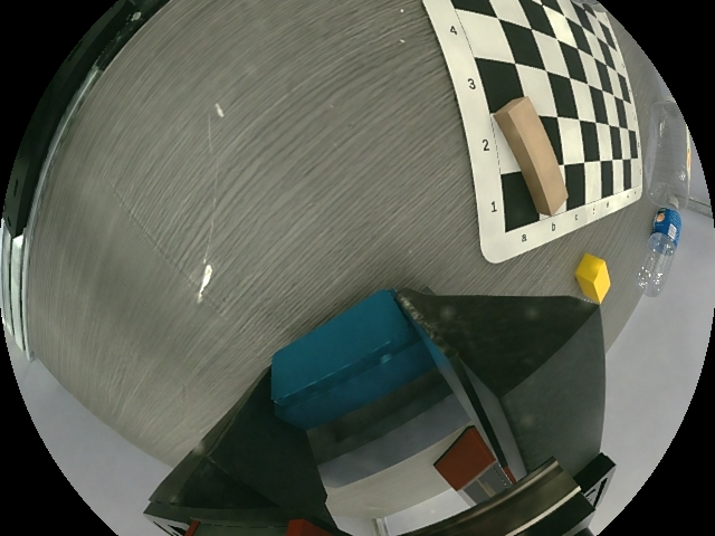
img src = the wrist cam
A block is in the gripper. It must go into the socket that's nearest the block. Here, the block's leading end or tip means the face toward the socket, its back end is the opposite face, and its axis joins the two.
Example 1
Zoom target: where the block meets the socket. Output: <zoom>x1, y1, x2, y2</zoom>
<zoom>280, 210, 540, 470</zoom>
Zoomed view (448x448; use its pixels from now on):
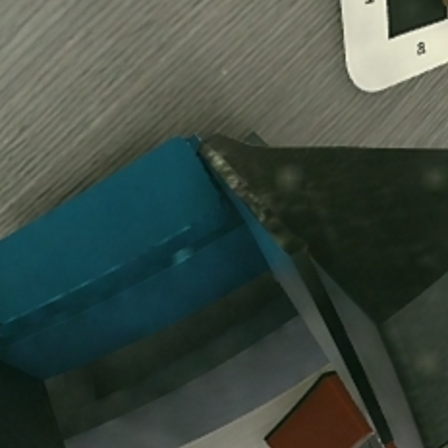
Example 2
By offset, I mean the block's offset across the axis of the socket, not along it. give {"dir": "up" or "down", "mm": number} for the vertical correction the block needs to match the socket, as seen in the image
{"dir": "down", "mm": 4.5}
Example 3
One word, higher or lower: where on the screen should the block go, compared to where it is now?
lower
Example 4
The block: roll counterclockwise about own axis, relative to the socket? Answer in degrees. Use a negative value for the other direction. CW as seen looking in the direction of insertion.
-1
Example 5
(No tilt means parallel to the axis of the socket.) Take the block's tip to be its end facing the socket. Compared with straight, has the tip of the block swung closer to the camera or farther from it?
farther
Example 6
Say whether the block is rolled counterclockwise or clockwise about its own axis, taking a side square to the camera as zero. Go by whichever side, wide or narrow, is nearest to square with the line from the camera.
clockwise
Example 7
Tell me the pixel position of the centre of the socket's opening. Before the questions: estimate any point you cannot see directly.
[152, 316]
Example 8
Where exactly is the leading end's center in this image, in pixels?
[137, 282]
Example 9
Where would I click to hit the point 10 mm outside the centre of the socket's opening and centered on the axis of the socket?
[130, 300]
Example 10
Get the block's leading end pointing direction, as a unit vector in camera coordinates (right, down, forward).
[0.48, 0.72, 0.50]
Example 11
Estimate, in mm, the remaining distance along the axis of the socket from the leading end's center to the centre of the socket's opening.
12.9 mm
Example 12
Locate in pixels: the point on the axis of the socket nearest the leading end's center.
[123, 294]
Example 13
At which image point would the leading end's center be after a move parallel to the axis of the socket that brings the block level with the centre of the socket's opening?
[165, 305]
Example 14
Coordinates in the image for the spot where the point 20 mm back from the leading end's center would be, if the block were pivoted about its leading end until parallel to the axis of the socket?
[86, 239]
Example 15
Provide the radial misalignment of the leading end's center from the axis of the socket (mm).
4.6 mm
